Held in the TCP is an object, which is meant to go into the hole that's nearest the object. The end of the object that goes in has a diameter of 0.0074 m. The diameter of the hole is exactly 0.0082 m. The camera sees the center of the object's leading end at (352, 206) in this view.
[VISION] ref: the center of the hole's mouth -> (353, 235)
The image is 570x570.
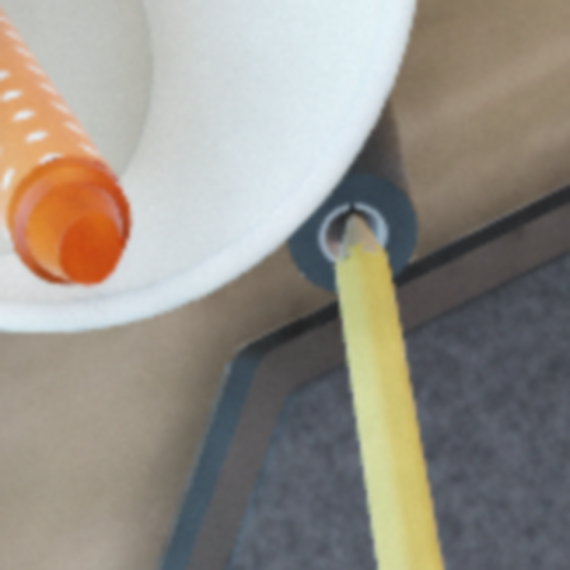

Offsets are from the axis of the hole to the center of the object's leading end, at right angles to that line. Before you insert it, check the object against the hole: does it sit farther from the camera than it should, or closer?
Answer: Closer
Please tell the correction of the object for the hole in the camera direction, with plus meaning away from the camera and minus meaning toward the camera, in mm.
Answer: +7.5 mm
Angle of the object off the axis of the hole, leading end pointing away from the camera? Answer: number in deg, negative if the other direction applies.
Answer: -3
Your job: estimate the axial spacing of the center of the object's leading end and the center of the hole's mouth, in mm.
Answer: 5.8
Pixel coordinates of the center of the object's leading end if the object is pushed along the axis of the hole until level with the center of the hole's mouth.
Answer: (349, 186)
